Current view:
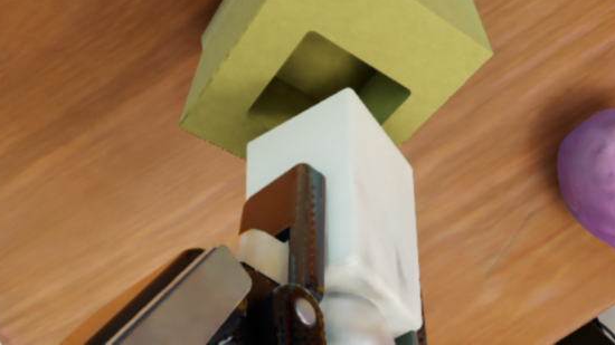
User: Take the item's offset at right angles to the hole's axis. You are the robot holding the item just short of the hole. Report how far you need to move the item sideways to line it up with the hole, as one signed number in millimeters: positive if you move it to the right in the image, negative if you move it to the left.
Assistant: -1 mm

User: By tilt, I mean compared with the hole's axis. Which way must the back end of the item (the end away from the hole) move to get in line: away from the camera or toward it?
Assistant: Away from the camera

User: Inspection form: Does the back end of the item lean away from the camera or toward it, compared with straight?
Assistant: The back end leans 2° toward the camera.

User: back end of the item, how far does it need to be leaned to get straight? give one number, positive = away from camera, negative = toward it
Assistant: +2°

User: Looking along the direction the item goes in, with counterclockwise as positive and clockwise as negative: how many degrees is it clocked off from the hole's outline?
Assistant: -22°

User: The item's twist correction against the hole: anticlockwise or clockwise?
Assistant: The twist correction is anticlockwise.

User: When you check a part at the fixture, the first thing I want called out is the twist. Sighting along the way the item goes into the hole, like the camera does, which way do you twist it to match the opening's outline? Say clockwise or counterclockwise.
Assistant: counterclockwise

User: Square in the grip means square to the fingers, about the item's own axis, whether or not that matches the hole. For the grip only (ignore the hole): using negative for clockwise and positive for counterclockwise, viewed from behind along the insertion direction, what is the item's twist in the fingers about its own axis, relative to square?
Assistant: -9°

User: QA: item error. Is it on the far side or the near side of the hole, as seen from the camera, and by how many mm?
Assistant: Far side, 9 mm

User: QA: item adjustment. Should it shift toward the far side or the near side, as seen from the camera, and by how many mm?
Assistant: Near side, 9 mm

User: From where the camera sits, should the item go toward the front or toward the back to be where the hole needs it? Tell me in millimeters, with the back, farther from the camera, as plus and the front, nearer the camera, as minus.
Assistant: -9 mm
